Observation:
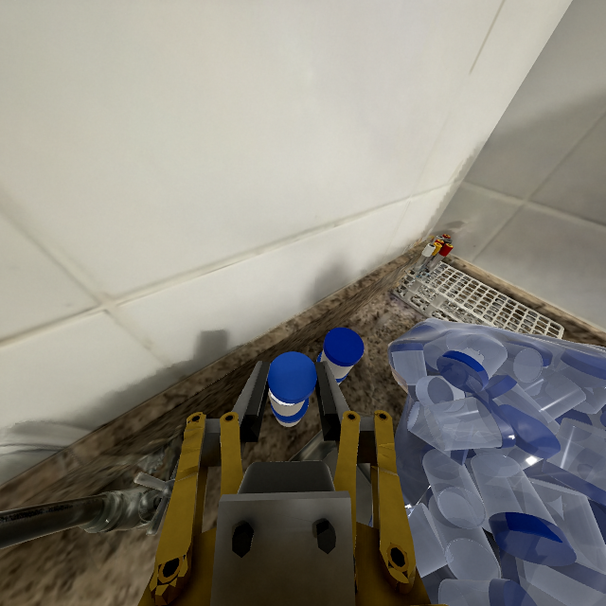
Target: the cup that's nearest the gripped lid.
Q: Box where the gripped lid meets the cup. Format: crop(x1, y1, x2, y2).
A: crop(240, 330, 340, 430)
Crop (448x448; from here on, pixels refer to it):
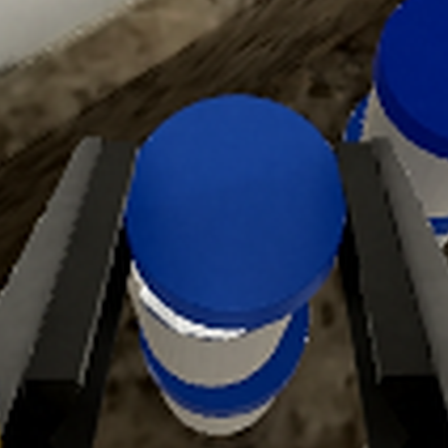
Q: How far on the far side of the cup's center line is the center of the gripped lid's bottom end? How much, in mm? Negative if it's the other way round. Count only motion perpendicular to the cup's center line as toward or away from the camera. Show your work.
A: Leading end at [235, 214], cup at [218, 232]
Gap along the axis ≈ 9.6 mm
Pushed straight on, it lands at [234, 230]
Its miss has a component of 2.8 px to the far side
Scale that way ≈ 4.66 px/mm
Offset = 2.8 / 4.66 = 0.6 mm
So: 0.6
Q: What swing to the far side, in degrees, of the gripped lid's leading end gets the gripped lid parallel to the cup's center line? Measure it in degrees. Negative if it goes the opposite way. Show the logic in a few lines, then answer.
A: Leading end at [235, 214]
10 mm back along its center line: [236, 193]
If it were straight, that would be at [237, 196]
The difference has a component of 2.7 px to the far side
At about 4.9 px/mm, that's 2.7 / 4.9 = 0.6 mm
Its back end leans asin(0.6 / 10) = 3° that way, so its leading end points to the near side
So: 3
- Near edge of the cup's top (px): [210, 332]
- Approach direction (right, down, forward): [-0.07, 0.65, 0.75]
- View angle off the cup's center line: 19 deg
